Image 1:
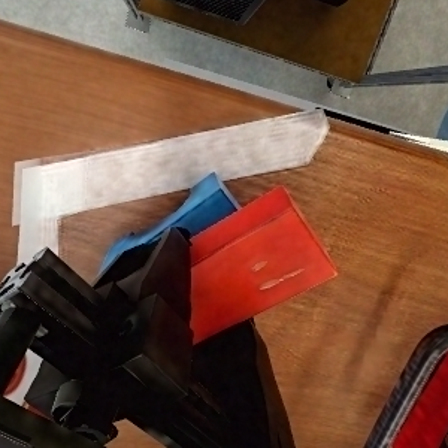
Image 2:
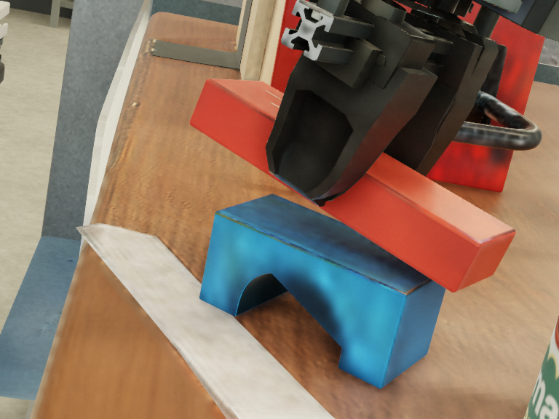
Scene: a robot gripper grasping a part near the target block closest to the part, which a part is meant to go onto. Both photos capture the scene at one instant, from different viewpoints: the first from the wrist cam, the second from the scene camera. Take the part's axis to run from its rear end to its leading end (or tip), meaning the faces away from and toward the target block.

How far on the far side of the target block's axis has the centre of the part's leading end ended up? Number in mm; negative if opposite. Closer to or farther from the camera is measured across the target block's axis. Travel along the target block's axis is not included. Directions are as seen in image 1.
0.6
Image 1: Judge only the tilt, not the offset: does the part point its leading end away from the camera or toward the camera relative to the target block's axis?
toward
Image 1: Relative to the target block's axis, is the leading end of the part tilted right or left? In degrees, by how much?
right, 5 degrees
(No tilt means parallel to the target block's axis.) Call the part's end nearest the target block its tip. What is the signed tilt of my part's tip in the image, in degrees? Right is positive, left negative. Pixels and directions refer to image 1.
5°
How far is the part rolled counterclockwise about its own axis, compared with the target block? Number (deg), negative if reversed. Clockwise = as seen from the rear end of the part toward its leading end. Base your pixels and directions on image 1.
-1
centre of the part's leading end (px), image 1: (192, 277)
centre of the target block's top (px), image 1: (180, 262)
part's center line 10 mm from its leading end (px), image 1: (191, 299)
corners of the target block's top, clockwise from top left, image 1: (93, 280), (221, 186), (265, 244), (143, 330)
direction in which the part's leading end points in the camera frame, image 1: [0.00, -0.42, 0.91]
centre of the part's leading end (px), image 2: (336, 198)
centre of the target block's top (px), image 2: (332, 238)
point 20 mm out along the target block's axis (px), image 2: (349, 169)
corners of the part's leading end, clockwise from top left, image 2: (187, 124), (243, 123), (492, 277), (453, 295)
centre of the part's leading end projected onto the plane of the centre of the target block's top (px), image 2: (328, 231)
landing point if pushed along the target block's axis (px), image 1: (191, 263)
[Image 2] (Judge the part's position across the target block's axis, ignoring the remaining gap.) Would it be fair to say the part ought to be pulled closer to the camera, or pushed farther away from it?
pulled
